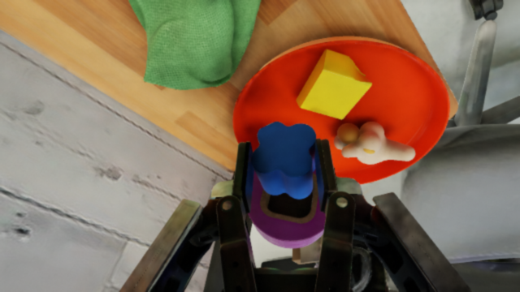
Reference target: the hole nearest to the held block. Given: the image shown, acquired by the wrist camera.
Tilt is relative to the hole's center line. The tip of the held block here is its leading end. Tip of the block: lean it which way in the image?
Left

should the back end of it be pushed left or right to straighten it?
right

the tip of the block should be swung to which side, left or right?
left

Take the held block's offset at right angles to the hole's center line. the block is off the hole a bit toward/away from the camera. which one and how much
away, 3.6 mm

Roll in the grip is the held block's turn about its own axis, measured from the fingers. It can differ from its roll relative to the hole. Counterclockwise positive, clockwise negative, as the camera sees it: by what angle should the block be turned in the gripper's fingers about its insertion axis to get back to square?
12°

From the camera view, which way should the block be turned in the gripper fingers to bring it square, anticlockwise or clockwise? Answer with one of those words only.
anticlockwise
